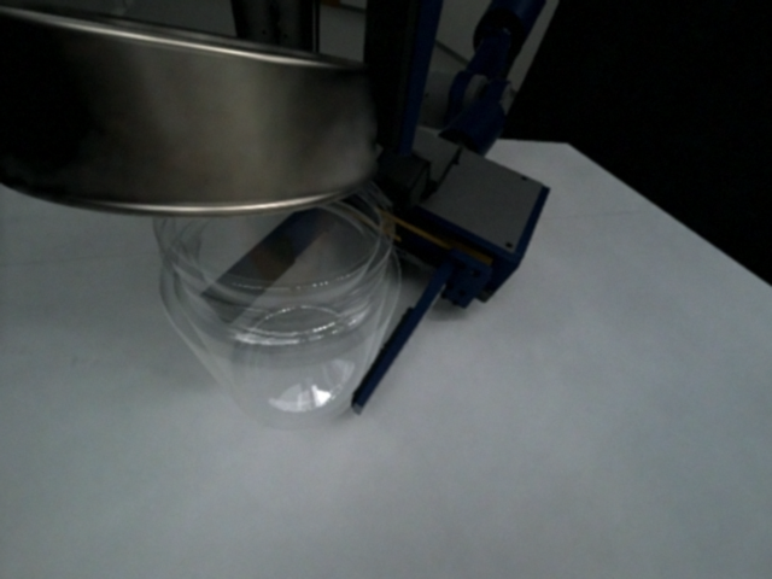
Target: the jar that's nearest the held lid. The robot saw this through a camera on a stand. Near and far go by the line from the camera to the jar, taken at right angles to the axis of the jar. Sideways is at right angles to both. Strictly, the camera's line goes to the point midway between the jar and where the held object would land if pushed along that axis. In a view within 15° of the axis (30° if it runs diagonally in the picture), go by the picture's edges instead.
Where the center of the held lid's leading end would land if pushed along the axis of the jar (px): (236, 187)
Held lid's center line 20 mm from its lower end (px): (202, 37)
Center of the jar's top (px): (288, 203)
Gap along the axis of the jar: 10.2 mm
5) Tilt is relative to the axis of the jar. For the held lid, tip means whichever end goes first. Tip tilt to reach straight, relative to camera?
11° away from the camera.
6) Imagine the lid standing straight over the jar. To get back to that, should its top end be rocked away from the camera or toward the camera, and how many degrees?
Toward the camera, 11 degrees.
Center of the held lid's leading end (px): (227, 149)
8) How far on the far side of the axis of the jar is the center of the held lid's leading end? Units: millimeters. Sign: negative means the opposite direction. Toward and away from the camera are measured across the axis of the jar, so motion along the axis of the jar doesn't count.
+7.9
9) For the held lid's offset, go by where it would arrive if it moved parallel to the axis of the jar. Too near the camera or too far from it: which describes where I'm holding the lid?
Too far from it.
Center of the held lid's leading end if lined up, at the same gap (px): (285, 167)
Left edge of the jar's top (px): (150, 207)
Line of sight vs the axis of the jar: 55°
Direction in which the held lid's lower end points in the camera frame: [-0.14, 0.75, 0.64]
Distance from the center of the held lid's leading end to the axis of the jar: 14.7 mm
